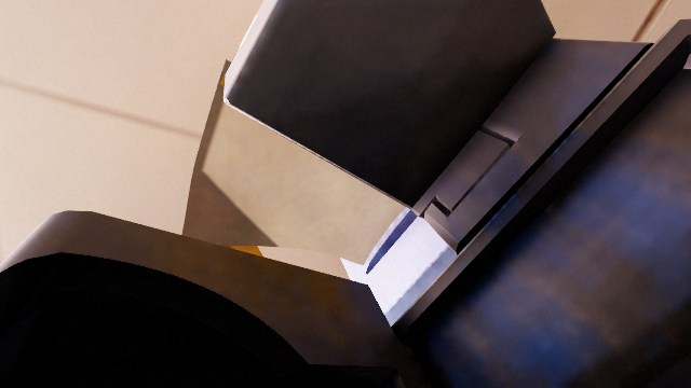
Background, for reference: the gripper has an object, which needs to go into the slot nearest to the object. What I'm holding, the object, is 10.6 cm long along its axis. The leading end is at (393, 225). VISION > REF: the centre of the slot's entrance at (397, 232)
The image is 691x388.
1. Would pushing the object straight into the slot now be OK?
No. Tilt the object's tail end 8° away from the camera, pivoting on its leading end. Move the object 2.4 mm down in the image and 2.6 mm toward the camera. Then slide it straight in.
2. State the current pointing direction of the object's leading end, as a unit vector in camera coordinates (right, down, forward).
[0.67, 0.32, 0.67]
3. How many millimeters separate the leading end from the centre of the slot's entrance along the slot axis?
2.1 mm
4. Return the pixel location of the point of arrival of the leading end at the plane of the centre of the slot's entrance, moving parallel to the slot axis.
(396, 226)
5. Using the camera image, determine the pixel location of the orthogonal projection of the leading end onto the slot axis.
(395, 231)
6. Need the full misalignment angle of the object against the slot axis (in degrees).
8°
